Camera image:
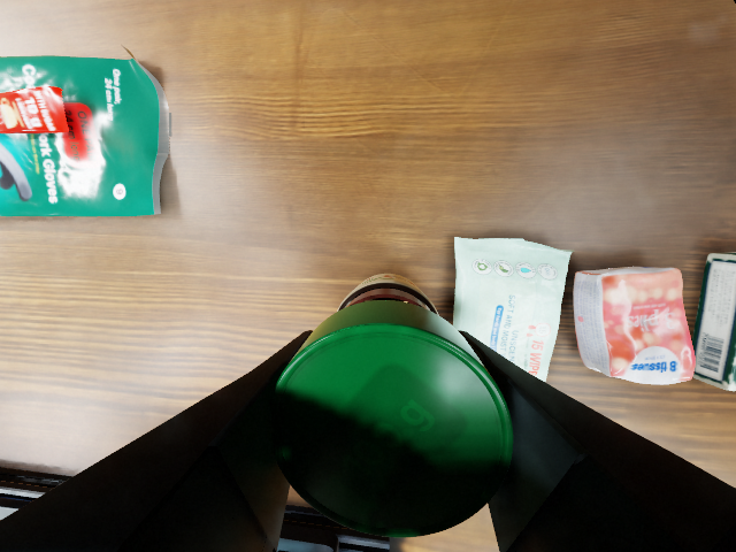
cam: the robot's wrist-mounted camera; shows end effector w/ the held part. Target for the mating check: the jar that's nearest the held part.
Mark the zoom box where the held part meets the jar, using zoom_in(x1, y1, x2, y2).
zoom_in(220, 250, 520, 550)
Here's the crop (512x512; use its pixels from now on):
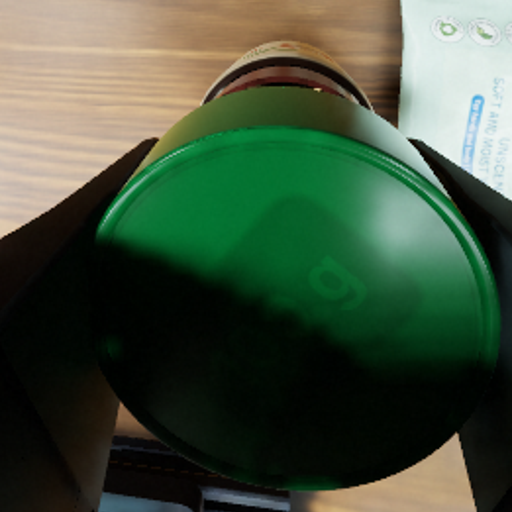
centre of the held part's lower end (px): (282, 238)
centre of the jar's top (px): (282, 175)
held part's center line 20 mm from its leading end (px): (280, 323)
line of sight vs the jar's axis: 25 degrees
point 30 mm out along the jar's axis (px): (279, 239)
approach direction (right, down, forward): [0.10, -0.10, 0.99]
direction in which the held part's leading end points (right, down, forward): [0.10, -0.16, 0.98]
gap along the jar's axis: 29 mm
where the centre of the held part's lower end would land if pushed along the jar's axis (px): (285, 176)
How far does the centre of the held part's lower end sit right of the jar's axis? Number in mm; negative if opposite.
1
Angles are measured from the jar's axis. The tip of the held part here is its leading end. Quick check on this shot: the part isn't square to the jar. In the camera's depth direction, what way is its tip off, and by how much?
Toward the camera, 4°
